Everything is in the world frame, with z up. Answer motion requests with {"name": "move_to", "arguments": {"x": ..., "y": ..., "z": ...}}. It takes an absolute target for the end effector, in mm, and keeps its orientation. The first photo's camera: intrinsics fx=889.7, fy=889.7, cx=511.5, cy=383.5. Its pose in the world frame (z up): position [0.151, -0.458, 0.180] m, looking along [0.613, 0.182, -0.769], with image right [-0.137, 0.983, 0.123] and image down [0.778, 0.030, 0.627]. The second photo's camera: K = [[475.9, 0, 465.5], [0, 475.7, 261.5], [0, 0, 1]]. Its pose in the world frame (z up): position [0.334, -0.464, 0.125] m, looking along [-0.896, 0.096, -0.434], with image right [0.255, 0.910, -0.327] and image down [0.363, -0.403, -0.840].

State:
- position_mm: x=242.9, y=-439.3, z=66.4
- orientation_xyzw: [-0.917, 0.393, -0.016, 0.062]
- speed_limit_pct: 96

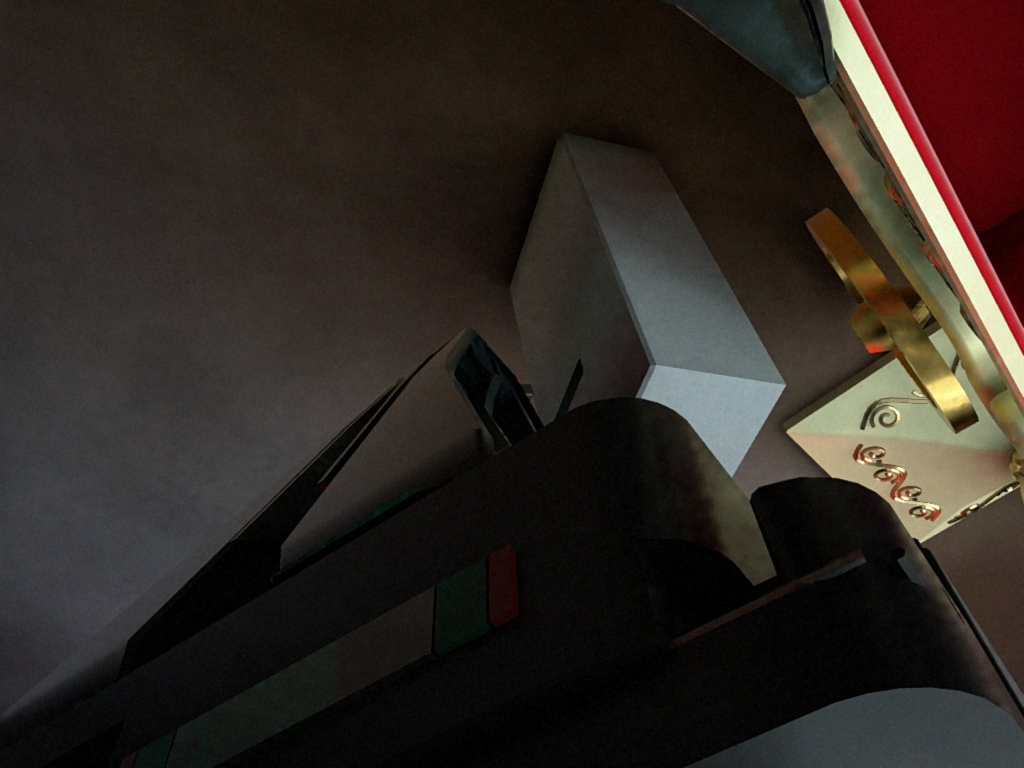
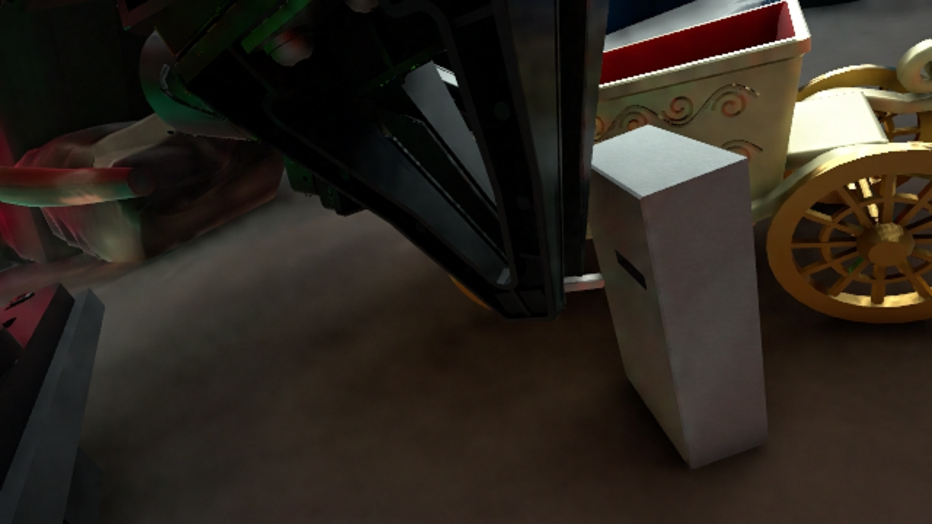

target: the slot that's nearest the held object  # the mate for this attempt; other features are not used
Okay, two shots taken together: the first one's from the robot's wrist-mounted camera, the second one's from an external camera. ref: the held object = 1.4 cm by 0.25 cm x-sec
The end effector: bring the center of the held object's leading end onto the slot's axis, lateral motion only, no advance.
{"name": "move_to", "arguments": {"x": 242.7, "y": -439.3, "z": 66.6}}
